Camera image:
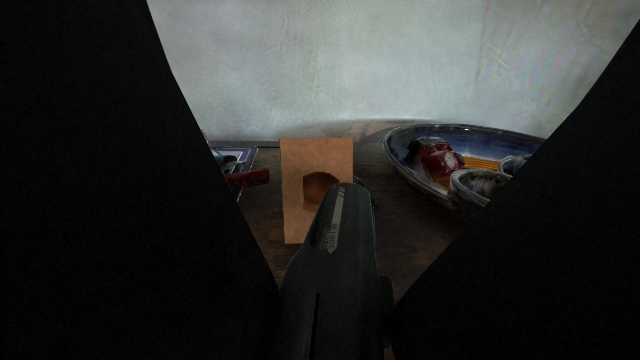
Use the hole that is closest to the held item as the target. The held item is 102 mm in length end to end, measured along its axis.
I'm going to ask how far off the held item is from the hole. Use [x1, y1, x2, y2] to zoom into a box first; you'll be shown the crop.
[210, 100, 470, 360]
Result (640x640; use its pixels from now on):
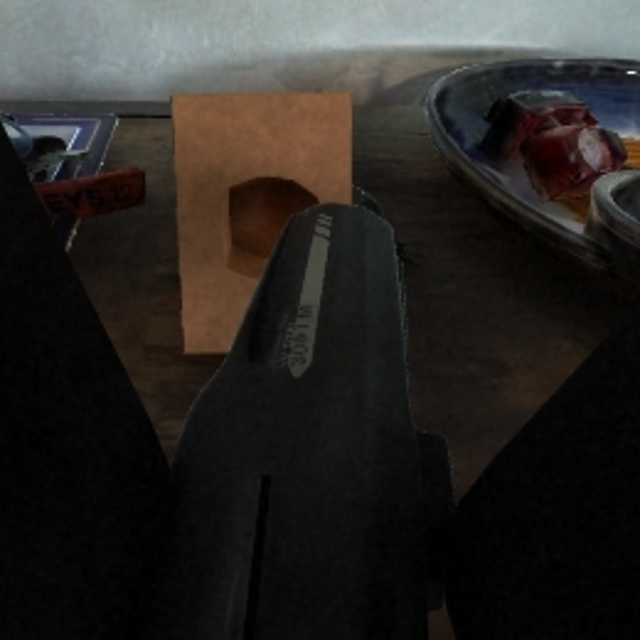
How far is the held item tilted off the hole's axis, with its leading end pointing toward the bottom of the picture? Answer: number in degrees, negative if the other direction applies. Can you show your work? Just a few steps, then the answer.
Leading end at (336, 248)
50 mm back along its center line: (317, 407)
If it were straight, that would be at (367, 329)
The difference has a component of 87.1 px toward the bottom of the picture
At about 5.73 px/mm, that's 87.1 / 5.73 = 15.2 mm
Its back end leans asin(15.2 / 50) = 18° that way, so its leading end points toward the top of the picture
=> -18
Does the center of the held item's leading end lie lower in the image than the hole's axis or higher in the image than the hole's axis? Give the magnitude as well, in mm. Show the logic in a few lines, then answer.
Leading end at (336, 248), hole at (268, 229)
Gap along the axis ≈ 24.6 mm
Pushed straight in, it lands at (328, 226)
Its miss has a component of 2.9 px toward the top of the picture
Scale that way ≈ 3.4 px/mm
Offset = 2.9 / 3.4 = 0.9 mm
=> Higher, 0.9 mm
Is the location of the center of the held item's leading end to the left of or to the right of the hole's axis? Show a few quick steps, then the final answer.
Leading end at (336, 248), hole at (268, 229)
Gap along the axis ≈ 24.6 mm
Pushed straight in, it lands at (328, 226)
Its miss has a component of 60.0 px to the right
Scale that way ≈ 3.48 px/mm
Offset = 60.0 / 3.48 = 17.2 mm
=> Right
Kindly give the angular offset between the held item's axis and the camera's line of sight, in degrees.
33°
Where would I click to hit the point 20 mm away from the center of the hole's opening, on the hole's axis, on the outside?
(266, 246)
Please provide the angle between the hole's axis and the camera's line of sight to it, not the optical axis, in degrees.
13°
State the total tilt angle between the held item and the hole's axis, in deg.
20°
